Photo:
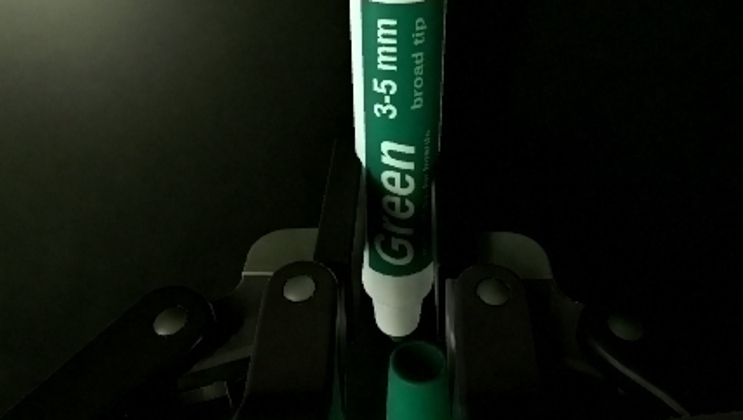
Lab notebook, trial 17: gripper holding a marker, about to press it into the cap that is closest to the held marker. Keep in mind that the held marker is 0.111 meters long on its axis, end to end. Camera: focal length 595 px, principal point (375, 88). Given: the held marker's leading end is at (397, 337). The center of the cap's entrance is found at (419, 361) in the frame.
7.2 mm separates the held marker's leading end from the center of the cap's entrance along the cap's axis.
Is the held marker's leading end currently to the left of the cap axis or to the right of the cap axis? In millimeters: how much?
6 mm left
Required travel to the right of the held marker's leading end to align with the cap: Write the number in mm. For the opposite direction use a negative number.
6
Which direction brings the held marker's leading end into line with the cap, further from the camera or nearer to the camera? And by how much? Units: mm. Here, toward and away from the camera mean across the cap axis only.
0 mm
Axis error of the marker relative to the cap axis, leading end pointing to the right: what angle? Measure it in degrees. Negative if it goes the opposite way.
0
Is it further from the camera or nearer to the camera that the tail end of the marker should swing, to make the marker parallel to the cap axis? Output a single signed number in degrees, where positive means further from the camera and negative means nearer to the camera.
11
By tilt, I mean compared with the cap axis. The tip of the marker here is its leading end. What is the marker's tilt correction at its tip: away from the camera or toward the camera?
The tip needs 11° toward the camera.
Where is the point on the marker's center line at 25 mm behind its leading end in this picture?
(397, 267)
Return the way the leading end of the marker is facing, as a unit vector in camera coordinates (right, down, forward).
[0.02, 0.87, 0.49]
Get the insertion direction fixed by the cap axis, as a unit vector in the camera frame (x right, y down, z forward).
[0.01, 0.95, 0.30]
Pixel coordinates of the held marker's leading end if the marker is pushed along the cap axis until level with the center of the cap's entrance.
(397, 360)
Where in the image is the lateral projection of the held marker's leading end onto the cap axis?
(419, 338)
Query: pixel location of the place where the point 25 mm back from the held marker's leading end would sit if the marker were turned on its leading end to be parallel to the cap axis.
(397, 254)
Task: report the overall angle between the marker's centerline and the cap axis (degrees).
11
